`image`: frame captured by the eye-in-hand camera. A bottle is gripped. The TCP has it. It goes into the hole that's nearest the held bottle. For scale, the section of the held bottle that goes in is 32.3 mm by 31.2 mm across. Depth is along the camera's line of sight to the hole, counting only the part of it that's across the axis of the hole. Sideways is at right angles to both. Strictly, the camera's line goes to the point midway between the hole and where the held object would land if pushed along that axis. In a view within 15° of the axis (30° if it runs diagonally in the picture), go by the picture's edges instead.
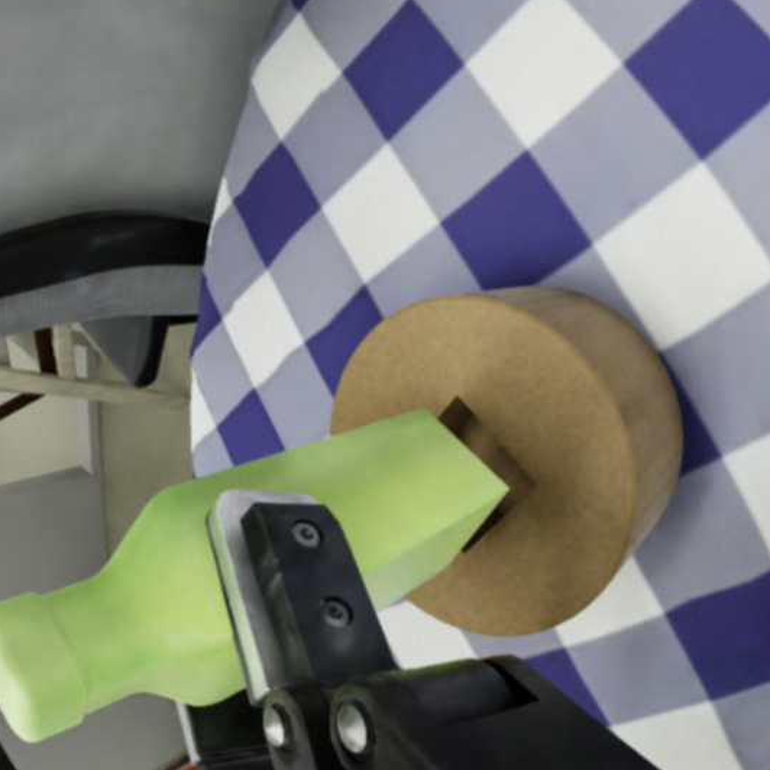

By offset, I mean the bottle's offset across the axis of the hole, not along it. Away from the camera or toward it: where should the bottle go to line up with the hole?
Away from it
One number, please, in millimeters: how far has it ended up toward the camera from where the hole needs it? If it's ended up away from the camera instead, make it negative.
+2.5 mm
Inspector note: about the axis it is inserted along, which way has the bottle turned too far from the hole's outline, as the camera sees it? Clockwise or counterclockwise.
counterclockwise
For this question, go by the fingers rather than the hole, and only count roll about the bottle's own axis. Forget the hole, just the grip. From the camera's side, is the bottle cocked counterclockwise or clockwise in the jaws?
counterclockwise
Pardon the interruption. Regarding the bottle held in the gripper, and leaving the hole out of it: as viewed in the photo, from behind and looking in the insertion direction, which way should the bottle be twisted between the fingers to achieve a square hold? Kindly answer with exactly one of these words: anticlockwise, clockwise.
clockwise
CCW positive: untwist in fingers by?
-3°
